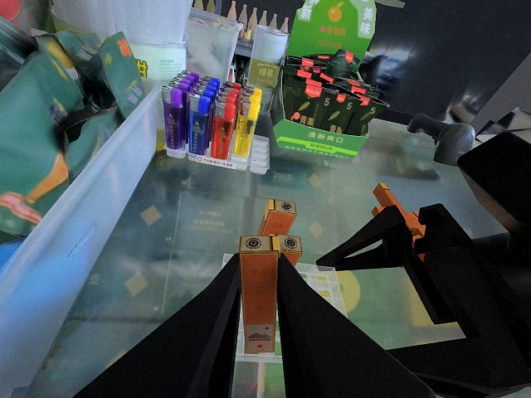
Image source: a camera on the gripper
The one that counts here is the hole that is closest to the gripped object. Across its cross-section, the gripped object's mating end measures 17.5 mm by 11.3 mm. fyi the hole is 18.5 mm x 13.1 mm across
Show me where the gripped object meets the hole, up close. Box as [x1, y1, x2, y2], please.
[200, 288, 310, 398]
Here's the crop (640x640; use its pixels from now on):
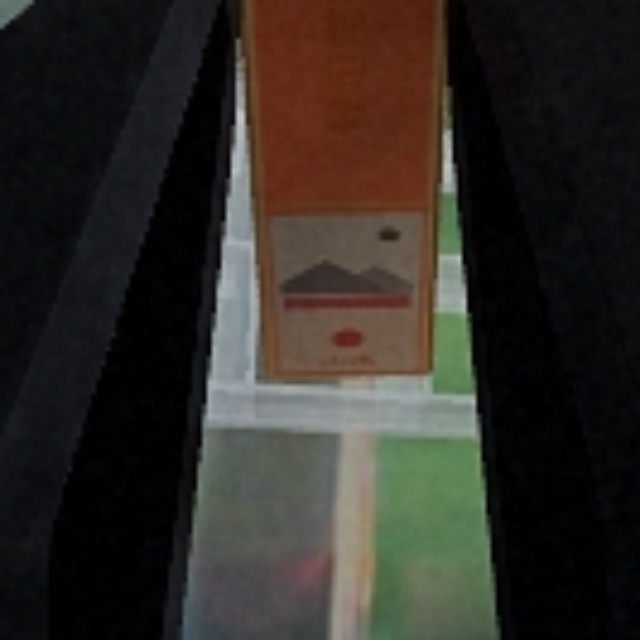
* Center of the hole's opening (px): [340, 318]
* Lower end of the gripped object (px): [348, 324]
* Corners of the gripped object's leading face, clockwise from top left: [268, 273], [427, 269], [433, 379], [263, 383]
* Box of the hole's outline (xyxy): [254, 247, 423, 392]
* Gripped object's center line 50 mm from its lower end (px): [344, 12]
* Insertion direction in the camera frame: [-0.24, 0.72, 0.65]
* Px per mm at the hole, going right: 8.9
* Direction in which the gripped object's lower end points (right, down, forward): [-0.01, 0.86, 0.51]
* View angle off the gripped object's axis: 28°
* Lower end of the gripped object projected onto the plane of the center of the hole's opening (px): [337, 339]
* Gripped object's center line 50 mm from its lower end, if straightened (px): [481, 132]
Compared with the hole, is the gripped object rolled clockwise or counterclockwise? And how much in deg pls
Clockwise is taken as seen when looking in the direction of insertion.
Clockwise, 1°
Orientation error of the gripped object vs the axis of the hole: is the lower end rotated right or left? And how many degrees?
Right, 13°
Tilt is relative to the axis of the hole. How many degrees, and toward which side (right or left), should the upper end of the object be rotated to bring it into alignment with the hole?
13° to the right
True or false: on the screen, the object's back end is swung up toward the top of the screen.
True
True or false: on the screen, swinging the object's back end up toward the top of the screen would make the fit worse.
True
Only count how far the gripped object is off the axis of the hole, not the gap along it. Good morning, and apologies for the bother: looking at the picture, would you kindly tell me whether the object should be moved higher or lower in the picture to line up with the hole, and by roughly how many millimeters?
Higher, by 2.1 mm
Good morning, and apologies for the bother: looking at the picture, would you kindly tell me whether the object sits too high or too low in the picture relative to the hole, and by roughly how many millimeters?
Too low, by 2.1 mm
